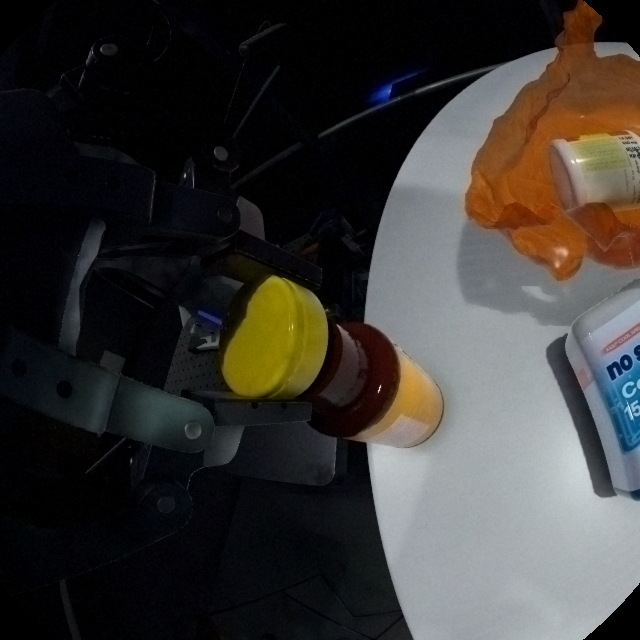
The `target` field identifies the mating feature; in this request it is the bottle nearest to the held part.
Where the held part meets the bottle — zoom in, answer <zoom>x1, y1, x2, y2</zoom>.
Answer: <zoom>170, 250, 380, 460</zoom>
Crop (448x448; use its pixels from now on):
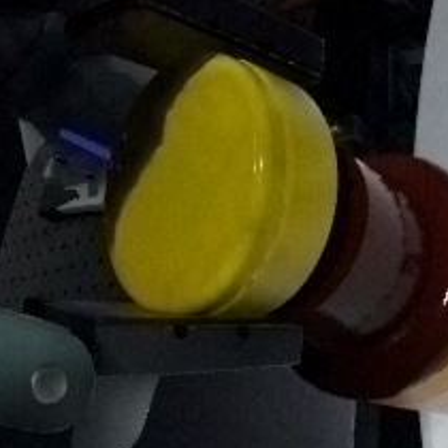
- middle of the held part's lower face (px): (241, 195)
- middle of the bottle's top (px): (285, 228)
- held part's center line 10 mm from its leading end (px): (192, 185)
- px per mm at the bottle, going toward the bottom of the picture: 6.1
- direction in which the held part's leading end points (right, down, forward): [0.64, 0.20, 0.74]
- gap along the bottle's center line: 8 mm
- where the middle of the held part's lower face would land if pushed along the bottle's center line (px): (273, 213)
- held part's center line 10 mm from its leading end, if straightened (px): (196, 170)
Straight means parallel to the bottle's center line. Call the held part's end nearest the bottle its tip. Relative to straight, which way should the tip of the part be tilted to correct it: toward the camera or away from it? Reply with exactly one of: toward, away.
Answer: toward
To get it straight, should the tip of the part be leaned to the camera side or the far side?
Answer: Lean it 4° to the camera side.
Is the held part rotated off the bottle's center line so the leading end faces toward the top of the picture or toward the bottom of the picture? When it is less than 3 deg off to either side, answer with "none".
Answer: up
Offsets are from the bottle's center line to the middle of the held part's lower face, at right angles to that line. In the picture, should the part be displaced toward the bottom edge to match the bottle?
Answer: Yes
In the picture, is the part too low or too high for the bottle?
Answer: It's too high in the picture.
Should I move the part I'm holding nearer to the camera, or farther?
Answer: I should move it nearer.
